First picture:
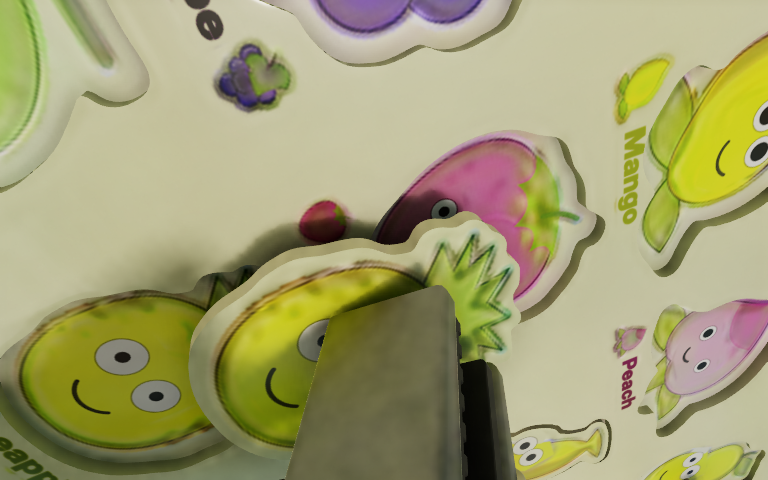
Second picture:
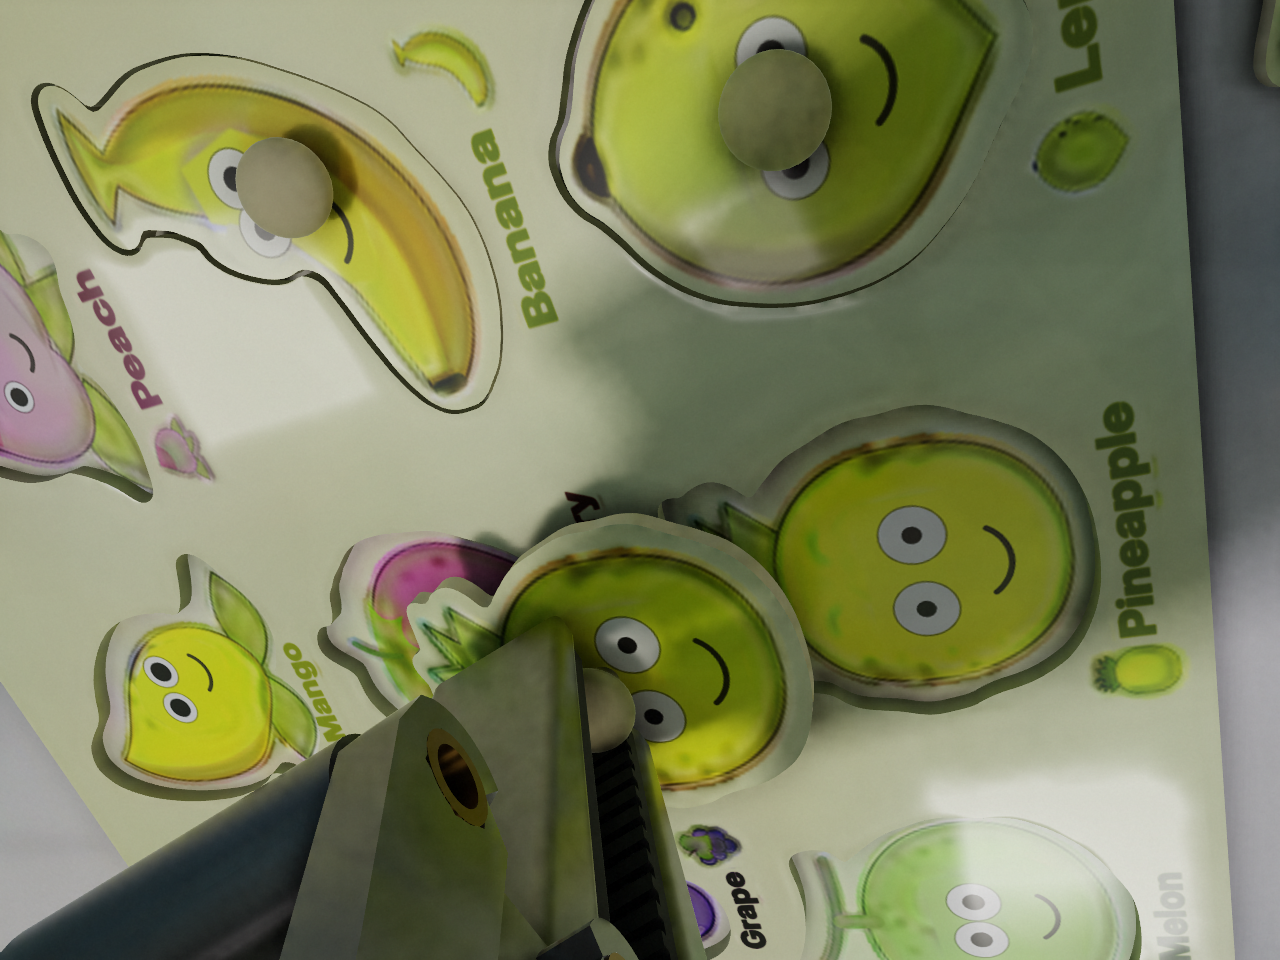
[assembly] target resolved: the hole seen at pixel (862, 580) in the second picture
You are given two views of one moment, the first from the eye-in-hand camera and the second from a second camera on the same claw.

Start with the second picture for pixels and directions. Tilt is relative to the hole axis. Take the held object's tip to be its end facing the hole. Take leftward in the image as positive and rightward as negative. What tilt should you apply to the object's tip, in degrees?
2°

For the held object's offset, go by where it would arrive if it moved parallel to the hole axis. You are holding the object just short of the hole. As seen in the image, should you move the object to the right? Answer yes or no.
Yes

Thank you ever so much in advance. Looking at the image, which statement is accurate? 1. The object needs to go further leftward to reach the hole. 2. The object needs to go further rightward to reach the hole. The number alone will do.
2

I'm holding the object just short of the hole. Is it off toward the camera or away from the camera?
It's off away from the camera.
